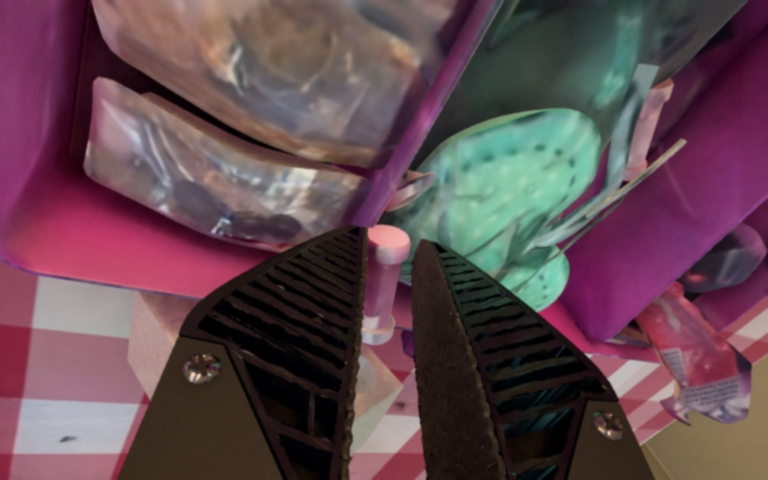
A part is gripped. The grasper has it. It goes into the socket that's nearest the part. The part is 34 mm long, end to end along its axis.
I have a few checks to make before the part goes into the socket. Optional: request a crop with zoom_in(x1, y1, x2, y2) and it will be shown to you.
zoom_in(290, 150, 530, 390)
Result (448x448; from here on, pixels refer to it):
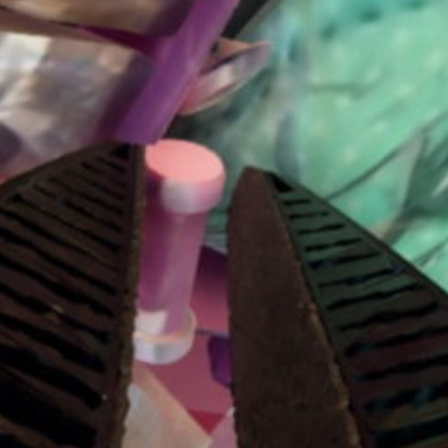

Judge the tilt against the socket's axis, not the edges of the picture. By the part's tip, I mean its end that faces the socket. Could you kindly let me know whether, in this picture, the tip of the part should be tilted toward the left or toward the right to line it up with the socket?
The tip should be tilted toward the left.

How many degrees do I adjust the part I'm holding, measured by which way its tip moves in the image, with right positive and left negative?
-12°

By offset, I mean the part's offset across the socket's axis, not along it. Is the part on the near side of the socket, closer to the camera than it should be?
No

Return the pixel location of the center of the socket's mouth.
[118, 414]

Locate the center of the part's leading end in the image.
[153, 338]

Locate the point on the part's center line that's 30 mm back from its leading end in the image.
[187, 182]

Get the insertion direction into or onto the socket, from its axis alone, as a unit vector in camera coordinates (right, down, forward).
[-0.38, 0.78, 0.50]

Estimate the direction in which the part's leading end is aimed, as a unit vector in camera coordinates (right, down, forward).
[-0.18, 0.85, 0.50]

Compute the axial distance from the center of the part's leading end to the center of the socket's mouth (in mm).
16.1 mm

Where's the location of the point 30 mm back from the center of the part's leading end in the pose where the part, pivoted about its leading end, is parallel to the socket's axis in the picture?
[230, 197]

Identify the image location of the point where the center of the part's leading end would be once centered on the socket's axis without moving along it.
[153, 351]

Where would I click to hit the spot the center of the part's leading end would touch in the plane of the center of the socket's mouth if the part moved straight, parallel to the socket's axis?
[119, 400]

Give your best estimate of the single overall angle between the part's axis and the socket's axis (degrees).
12 deg
